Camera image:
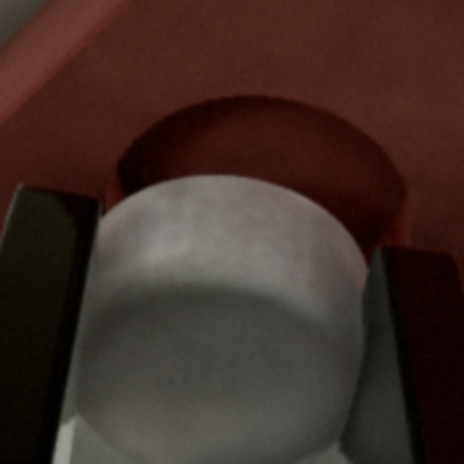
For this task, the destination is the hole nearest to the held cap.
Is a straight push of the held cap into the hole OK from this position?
Not yet. Shift the held cap 2.5 mm right and 4.3 mm toward the camera. Then slide it straight in.
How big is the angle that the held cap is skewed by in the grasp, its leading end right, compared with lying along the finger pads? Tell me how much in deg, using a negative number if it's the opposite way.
1.8
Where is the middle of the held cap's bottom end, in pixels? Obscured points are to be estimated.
x=225, y=290
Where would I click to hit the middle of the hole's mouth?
x=258, y=223
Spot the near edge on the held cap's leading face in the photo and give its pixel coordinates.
x=235, y=175
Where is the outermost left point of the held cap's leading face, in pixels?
x=78, y=275
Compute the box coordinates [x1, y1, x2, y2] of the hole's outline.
[105, 95, 410, 331]
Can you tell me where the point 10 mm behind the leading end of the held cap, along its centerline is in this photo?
x=216, y=366
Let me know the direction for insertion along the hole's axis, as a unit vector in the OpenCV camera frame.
[0.00, -0.70, 0.71]
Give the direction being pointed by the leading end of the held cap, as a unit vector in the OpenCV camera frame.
[0.01, -0.70, 0.72]
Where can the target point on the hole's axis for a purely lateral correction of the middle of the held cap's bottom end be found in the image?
x=255, y=260
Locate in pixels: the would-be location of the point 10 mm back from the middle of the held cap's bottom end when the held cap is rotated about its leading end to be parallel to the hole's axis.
x=216, y=367
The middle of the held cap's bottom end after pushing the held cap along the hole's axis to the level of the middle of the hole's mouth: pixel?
x=229, y=254
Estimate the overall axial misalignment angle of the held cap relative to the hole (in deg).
0.1°
